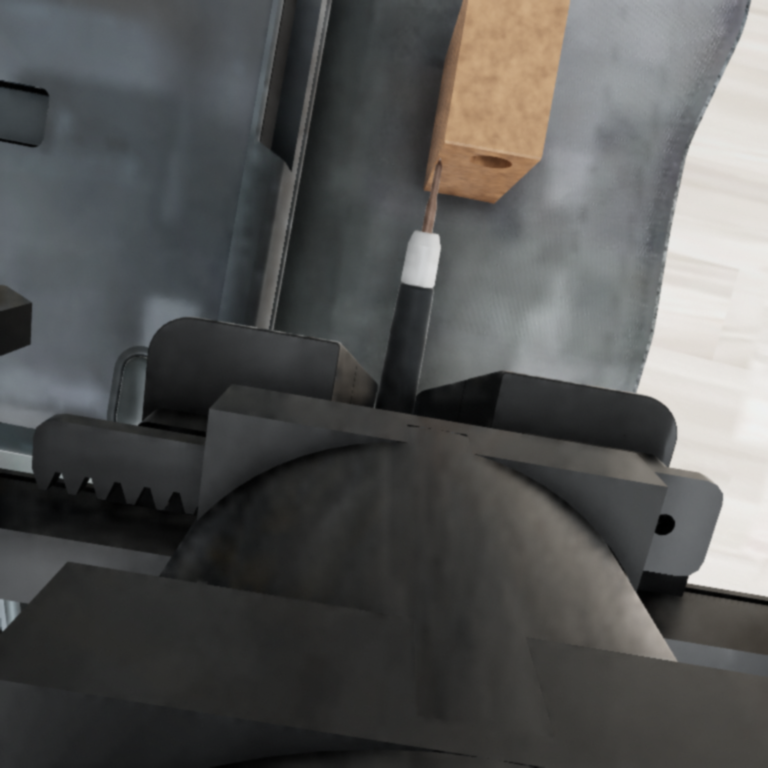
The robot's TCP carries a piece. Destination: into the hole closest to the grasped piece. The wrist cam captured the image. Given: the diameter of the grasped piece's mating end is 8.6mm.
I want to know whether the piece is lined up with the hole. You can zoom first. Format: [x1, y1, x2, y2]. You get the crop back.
[320, 70, 530, 280]
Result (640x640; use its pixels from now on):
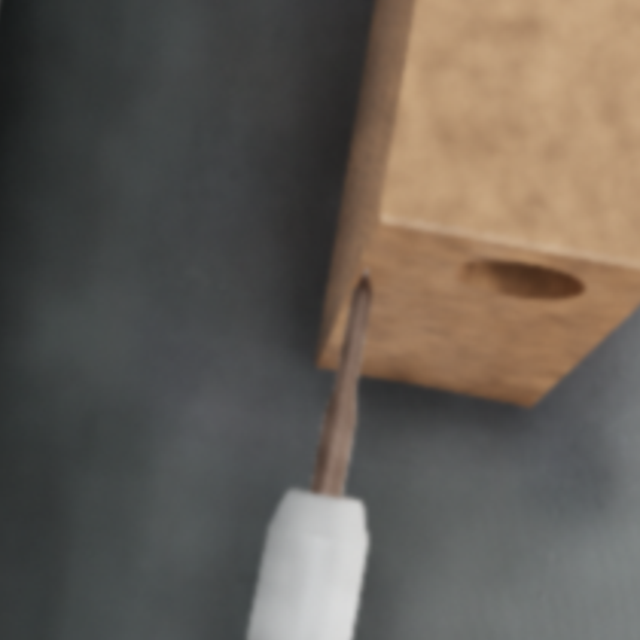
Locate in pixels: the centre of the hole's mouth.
[519, 280]
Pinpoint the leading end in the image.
[367, 267]
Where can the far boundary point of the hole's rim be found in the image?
[513, 296]
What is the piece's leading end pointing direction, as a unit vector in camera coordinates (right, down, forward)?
[0.17, -0.95, -0.25]
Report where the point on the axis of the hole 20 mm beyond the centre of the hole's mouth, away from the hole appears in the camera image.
[471, 550]
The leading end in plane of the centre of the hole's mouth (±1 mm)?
yes
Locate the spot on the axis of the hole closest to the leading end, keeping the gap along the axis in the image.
[518, 282]
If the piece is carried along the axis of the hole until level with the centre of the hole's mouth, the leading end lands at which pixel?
[367, 265]
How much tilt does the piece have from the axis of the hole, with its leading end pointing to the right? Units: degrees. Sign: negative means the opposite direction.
1
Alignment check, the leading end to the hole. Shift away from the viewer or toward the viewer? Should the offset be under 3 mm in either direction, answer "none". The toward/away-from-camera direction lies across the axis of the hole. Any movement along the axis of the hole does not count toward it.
none
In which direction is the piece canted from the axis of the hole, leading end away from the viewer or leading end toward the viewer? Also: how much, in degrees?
10° toward
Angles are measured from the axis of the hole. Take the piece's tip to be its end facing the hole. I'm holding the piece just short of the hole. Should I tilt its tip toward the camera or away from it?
Away from the camera.
